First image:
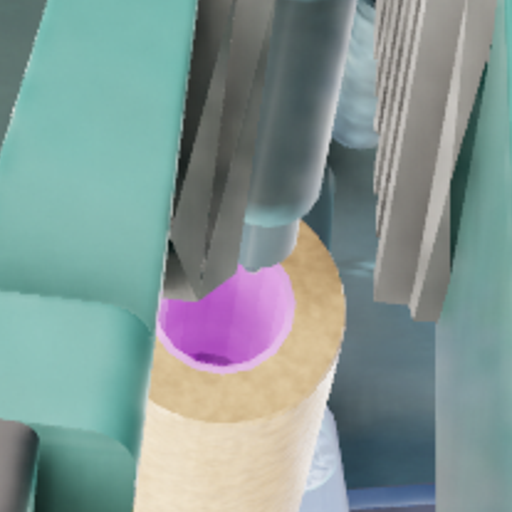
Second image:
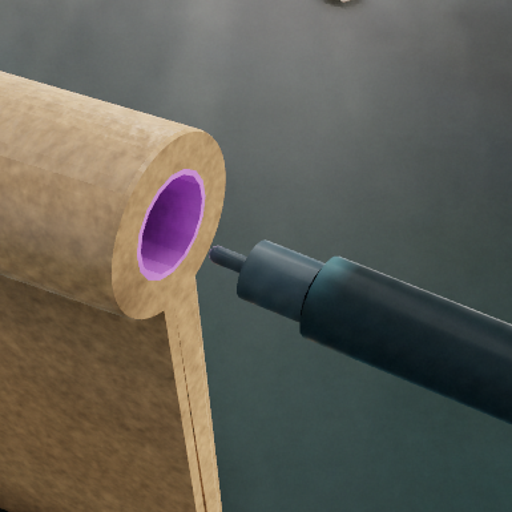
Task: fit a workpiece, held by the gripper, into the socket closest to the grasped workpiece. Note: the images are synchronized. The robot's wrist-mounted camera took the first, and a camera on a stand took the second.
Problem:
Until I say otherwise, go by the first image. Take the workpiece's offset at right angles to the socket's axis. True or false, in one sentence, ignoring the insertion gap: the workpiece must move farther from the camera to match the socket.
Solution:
False, it must not move farther from the camera.

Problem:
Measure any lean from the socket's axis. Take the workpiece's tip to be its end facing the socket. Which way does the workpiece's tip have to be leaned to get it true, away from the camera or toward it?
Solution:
Away

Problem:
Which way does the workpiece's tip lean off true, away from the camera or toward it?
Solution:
Toward

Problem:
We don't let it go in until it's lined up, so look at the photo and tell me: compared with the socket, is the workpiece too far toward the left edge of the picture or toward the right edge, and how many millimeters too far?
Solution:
Toward the right edge, 2 mm
